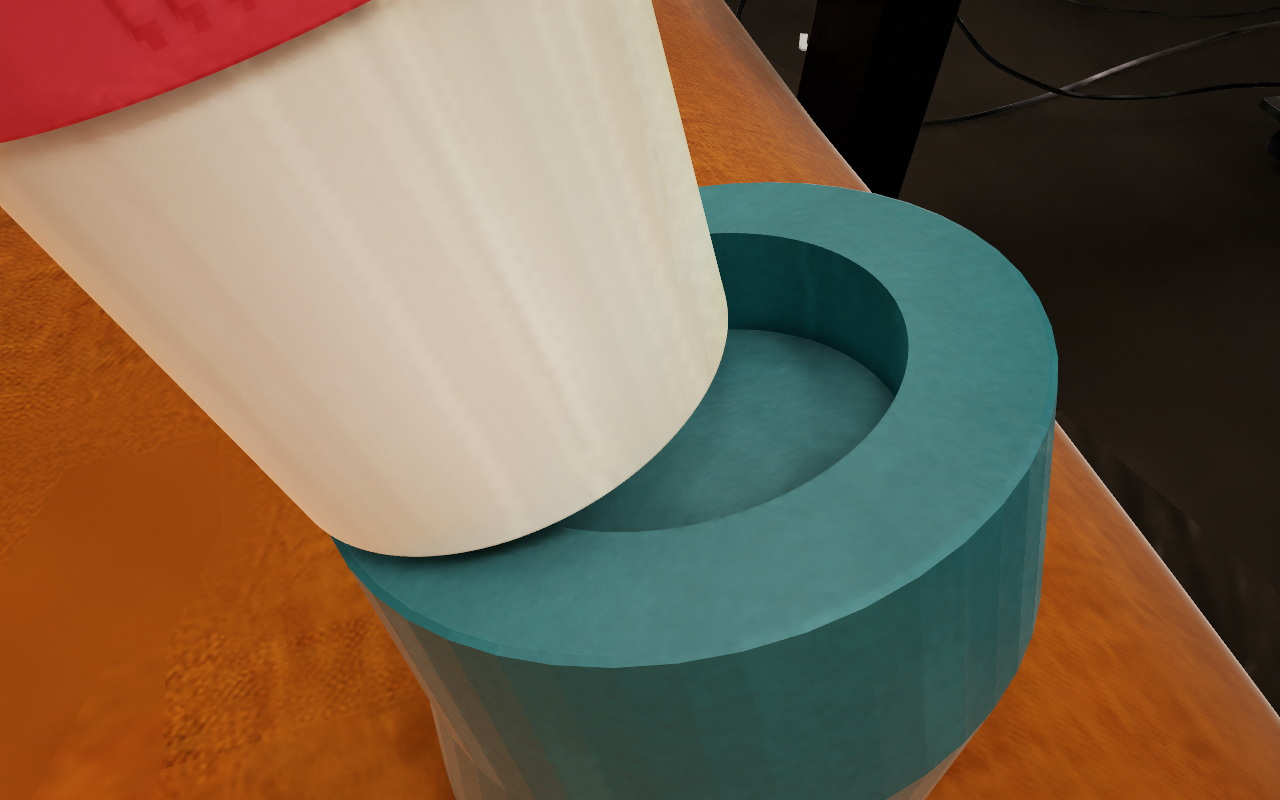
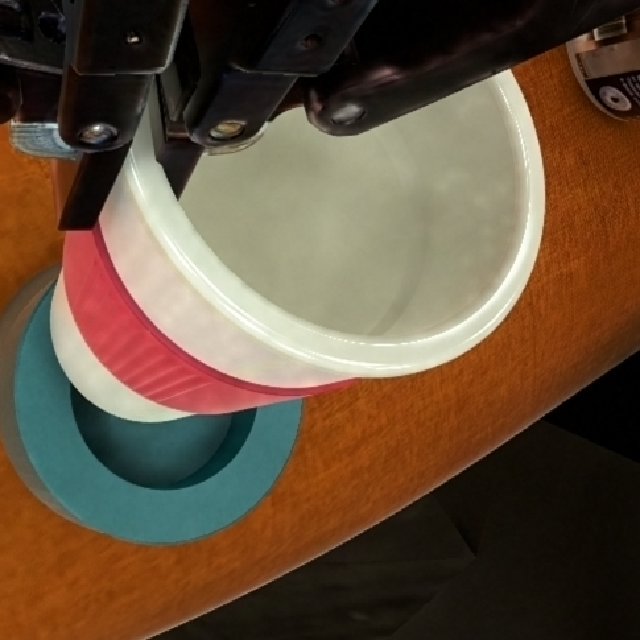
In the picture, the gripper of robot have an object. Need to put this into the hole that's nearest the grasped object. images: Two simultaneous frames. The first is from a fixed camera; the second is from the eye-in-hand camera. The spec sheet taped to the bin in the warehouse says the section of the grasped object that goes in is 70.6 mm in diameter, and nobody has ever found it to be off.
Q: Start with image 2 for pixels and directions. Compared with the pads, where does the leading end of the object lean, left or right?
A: Left
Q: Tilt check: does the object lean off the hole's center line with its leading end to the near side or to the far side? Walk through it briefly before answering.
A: Leading end at [147, 323]
50 mm back along its center line: [188, 284]
If it were straight, that would be at [202, 300]
The difference has a component of 8.3 px to the near side
At about 3.11 px/mm, that's 8.3 / 3.11 = 2.7 mm
Its tail end leans asin(2.7 / 50) = 3° that way, so its leading end points to the far side
=> Far side
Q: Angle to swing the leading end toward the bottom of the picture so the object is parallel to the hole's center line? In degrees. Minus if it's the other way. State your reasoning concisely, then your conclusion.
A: Leading end at [147, 323]
50 mm back along its center line: [188, 284]
If it were straight, that would be at [202, 300]
The difference has a component of 19.2 px toward the top of the picture
At about 3.44 px/mm, that's 19.2 / 3.44 = 5.6 mm
Its tail end leans asin(5.6 / 50) = 6° that way, so its leading end points toward the bottom of the picture
=> -6
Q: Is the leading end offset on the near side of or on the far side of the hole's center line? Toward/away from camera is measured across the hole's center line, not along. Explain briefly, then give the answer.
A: Image 2: leading end at [147, 323], hole at [168, 388]
Image 1: leading end at [505, 370], hole at [666, 356]
Let g be the gap along the axis, d the offset away from image 2's camera, and s the offset downward in image 2
s ≈ -23.6 mm
In image 2 it looks -3.1 mm out along the axis: 0.35 g + 0.93 d + 0.1 s = -3.1
In image 1 it looks 3.7 mm out along the axis: 0.81 g + 0.59 d - 0.01 s = 3.7
Solving: g = 6.7 mm, d = -3.3 mm
=> Near side
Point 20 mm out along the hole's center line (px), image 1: [639, 244]
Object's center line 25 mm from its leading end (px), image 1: [428, 233]
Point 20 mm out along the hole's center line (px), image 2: [189, 384]
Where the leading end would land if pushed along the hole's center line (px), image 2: [141, 326]
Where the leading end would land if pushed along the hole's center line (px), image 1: [517, 403]
